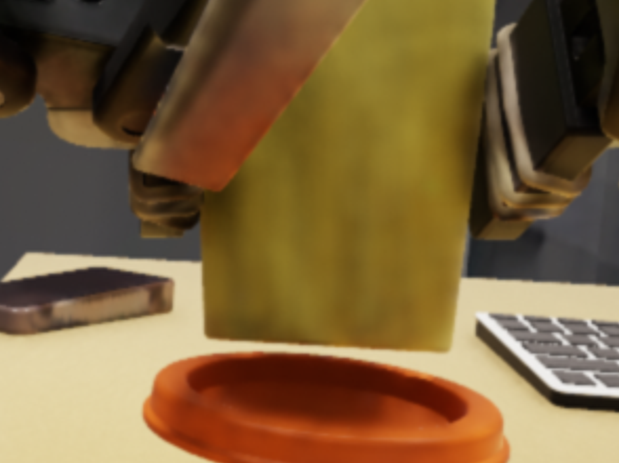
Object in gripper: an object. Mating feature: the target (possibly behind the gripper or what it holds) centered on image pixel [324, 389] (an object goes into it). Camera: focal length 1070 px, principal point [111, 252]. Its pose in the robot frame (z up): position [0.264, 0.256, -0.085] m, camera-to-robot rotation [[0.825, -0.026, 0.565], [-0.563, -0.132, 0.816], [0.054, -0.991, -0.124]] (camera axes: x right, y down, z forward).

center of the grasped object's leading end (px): [324, 346]
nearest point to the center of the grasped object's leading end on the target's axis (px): [327, 354]
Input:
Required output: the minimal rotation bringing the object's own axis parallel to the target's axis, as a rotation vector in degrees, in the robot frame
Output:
[9, -7, 0]
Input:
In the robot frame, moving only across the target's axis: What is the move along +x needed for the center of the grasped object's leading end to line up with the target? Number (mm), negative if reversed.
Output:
-4
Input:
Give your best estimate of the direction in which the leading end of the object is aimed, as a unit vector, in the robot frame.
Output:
[-0.12, -0.16, -0.98]
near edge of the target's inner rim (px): [321, 425]
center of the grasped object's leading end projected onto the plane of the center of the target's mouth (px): [322, 380]
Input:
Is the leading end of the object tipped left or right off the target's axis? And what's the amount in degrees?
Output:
2.0 deg right
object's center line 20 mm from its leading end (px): [330, 213]
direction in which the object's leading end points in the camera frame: [-0.06, 1.00, -0.08]
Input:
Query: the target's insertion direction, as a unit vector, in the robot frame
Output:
[0.00, 0.00, -1.00]
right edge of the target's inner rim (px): [467, 403]
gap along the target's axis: 5 mm
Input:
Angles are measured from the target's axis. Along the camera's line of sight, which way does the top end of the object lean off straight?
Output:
Away from the camera
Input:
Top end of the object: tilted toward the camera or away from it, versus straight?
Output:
Away
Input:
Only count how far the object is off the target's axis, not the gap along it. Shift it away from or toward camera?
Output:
Toward
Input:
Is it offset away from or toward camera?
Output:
Away
